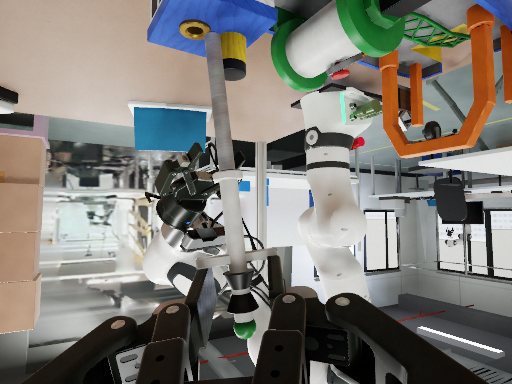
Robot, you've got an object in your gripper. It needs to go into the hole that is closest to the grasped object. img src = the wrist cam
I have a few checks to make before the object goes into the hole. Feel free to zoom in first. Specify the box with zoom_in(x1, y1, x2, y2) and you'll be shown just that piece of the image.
zoom_in(170, 0, 270, 100)
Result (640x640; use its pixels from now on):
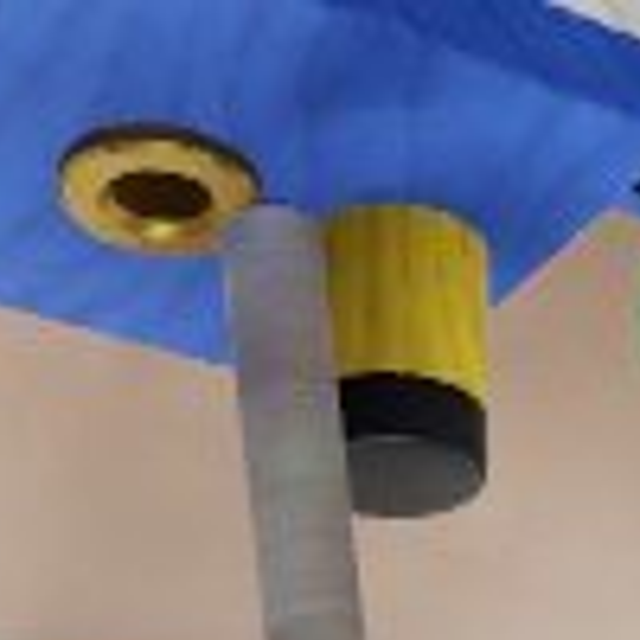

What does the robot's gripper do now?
Tilt the object's rear end 6.9° left, pivoting on its leading end. Move the object 9 mm left and 11 mm away from the camera. Then slide it straight in.

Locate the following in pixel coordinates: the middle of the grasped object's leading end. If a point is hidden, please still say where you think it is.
[266, 211]

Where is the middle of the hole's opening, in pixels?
[161, 205]

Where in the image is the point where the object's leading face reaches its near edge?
[268, 185]

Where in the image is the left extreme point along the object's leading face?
[219, 212]

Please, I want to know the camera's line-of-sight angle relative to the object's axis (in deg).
60.2°

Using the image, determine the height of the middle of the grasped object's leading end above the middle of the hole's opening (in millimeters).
6 mm

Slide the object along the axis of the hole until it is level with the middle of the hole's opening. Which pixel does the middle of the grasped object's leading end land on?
[267, 140]

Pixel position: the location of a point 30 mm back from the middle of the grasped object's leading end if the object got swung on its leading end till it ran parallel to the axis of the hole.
[262, 577]

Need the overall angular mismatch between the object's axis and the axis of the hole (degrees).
6.9°
